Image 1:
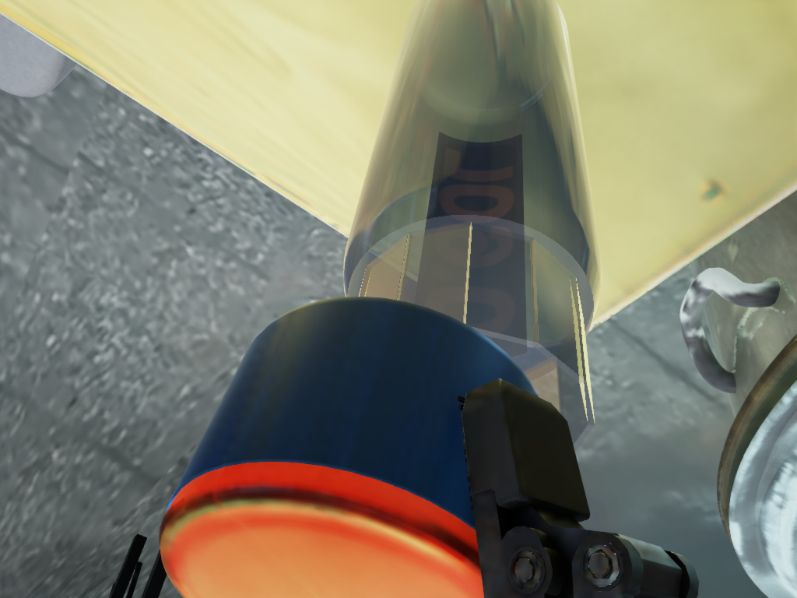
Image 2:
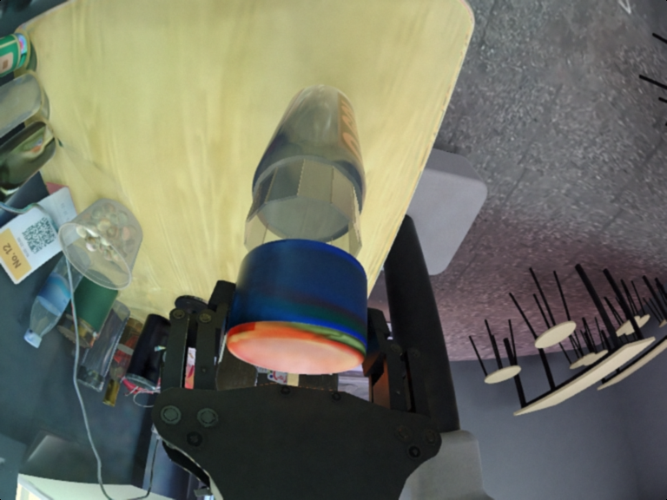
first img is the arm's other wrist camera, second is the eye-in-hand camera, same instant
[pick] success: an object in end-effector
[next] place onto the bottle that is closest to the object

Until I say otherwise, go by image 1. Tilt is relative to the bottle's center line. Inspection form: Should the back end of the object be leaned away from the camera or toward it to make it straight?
The back end should be leaned 4° away from the camera.

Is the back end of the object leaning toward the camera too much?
Yes

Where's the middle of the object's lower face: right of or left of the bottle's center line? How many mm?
Left, 14.8 mm

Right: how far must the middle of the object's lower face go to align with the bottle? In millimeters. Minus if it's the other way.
14.8

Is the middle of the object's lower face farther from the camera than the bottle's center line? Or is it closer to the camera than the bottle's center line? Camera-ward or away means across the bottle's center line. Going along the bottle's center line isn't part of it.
Closer

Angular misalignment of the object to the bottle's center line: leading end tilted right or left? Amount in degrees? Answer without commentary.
Right, 6 degrees

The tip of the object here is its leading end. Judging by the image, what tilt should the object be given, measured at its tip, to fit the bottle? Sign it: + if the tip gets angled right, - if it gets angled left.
-6°
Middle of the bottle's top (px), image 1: [460, 415]
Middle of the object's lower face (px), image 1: [389, 415]
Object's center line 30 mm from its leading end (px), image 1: [350, 547]
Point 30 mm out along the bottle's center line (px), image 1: [451, 546]
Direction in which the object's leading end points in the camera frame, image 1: [0.22, -0.62, 0.75]
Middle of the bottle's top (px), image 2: [301, 245]
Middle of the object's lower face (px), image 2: [302, 279]
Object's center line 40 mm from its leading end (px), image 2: [295, 357]
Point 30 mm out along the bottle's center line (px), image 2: [295, 297]
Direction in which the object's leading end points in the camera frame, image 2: [0.03, -0.79, 0.61]
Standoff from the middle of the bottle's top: 7.3 mm
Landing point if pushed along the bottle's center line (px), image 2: [304, 268]
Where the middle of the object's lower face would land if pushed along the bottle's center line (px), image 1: [394, 388]
